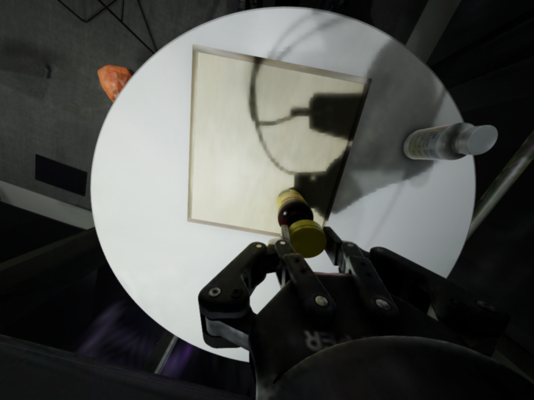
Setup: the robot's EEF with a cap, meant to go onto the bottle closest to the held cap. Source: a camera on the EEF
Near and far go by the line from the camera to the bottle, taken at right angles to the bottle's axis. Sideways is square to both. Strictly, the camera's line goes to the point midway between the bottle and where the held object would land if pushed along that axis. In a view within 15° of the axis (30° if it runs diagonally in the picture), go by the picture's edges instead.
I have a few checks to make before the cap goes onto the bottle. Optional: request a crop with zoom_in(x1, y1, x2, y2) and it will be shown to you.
zoom_in(260, 180, 360, 280)
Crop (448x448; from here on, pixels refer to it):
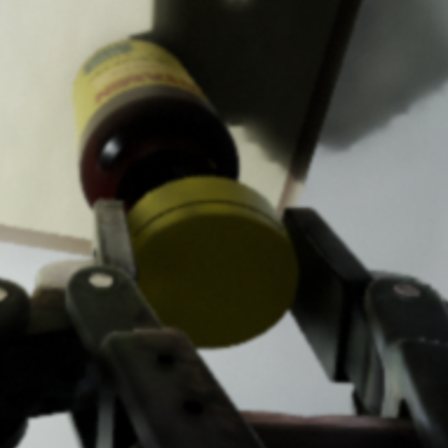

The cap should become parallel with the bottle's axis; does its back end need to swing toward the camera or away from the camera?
Toward

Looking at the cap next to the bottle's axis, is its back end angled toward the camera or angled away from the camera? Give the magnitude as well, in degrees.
Away, 7 degrees

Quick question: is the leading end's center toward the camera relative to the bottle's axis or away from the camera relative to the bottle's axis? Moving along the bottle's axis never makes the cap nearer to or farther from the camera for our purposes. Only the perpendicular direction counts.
Toward

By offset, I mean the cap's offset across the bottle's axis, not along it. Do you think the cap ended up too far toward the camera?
Yes

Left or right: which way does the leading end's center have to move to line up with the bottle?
Left

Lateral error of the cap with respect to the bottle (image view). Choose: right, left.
Right

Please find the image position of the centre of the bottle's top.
(170, 200)

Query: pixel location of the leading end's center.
(199, 246)

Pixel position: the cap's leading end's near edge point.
(172, 180)

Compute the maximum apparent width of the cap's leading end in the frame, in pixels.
168 px

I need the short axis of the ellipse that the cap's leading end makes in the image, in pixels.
134 px

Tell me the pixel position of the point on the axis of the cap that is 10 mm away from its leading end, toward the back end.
(207, 273)

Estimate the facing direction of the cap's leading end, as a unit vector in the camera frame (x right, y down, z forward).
[0.05, -0.41, 0.91]

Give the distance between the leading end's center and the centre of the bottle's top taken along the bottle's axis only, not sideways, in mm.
33 mm

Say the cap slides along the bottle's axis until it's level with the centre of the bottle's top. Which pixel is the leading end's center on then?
(175, 189)

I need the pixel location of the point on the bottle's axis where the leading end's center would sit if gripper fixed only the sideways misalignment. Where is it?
(193, 259)
